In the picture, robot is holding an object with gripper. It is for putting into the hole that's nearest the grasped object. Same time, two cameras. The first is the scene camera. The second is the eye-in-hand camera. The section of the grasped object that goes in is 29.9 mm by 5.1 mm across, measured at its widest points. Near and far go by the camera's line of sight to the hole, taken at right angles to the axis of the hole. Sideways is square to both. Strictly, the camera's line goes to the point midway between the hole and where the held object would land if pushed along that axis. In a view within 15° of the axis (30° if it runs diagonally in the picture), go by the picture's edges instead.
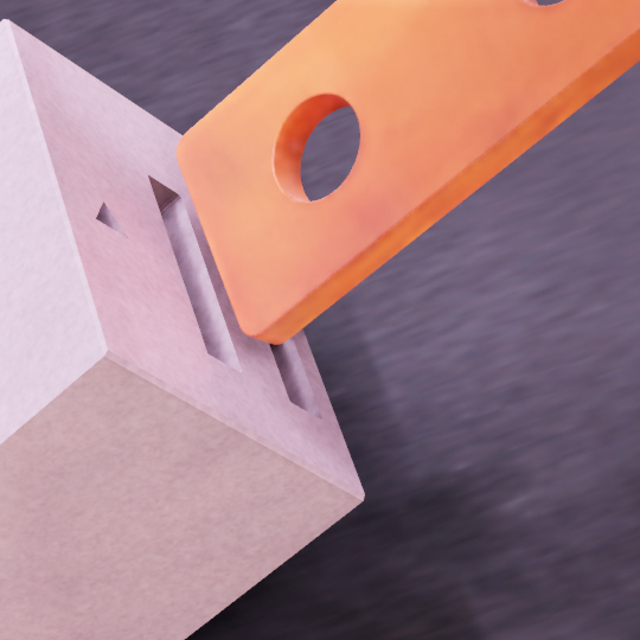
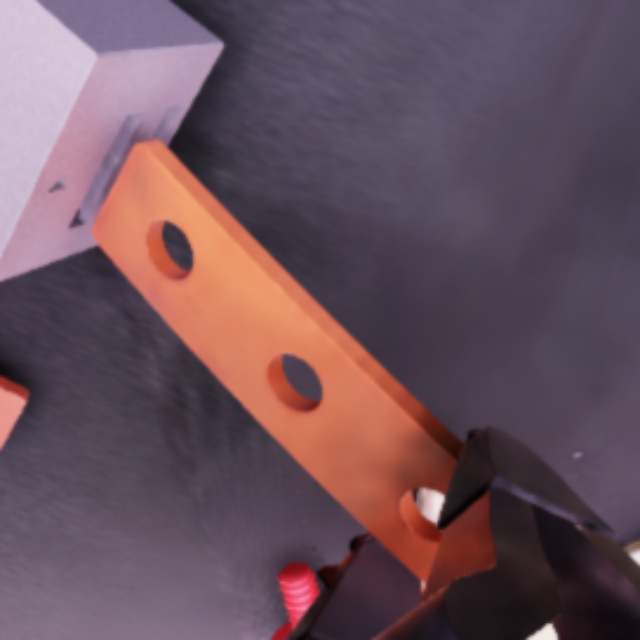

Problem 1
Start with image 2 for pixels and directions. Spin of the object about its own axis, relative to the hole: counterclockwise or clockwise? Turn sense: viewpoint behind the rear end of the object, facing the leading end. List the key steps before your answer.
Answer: Across its leading end, its midline runs from (111, 188) to (128, 181)
Matched to the hole, that would run from (112, 186) to (127, 183)
So it's rolled about 10° counterclockwise
Answer: counterclockwise
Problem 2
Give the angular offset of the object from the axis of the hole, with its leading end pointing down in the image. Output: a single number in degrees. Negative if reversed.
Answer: -6
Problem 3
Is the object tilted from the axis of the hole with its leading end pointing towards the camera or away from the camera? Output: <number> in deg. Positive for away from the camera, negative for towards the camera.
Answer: 0
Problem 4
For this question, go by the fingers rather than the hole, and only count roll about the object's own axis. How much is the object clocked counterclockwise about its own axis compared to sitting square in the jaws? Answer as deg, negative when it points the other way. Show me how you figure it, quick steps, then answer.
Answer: Across its leading end, its midline runs from (111, 188) to (128, 181)
Square in the fingers, that would run from (112, 186) to (127, 183)
So it's rolled about 10° counterclockwise
Answer: 10
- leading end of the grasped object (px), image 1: (221, 248)
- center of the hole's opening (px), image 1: (194, 271)
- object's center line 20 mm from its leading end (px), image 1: (341, 148)
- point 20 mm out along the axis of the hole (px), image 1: (316, 167)
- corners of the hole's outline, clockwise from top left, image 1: (147, 174), (181, 196), (243, 374), (207, 353)
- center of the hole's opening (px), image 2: (105, 172)
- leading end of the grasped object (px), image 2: (120, 184)
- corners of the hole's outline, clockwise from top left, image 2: (127, 115), (145, 111), (85, 223), (67, 229)
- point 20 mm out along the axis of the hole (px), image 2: (172, 233)
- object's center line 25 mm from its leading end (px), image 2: (198, 271)
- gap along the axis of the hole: 4.4 mm
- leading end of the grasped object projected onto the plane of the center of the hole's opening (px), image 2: (105, 171)
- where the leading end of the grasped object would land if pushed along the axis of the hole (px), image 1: (194, 271)
